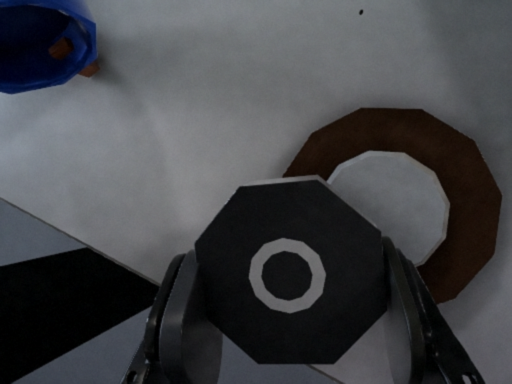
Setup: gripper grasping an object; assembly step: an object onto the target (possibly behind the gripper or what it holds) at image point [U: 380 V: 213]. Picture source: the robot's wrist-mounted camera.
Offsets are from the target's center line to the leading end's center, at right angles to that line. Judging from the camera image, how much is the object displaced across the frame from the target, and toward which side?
32.7 mm toward the left

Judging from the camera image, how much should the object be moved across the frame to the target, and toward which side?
32.7 mm toward the right

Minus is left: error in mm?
-32.7 mm

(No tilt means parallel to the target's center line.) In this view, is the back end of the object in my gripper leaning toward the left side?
No

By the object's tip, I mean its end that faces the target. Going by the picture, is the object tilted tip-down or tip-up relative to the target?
tip-up

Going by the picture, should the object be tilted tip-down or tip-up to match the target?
tip-down

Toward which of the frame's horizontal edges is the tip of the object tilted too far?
Toward the top edge

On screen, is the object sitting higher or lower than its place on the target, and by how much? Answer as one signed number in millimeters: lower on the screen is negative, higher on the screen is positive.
-15.8 mm
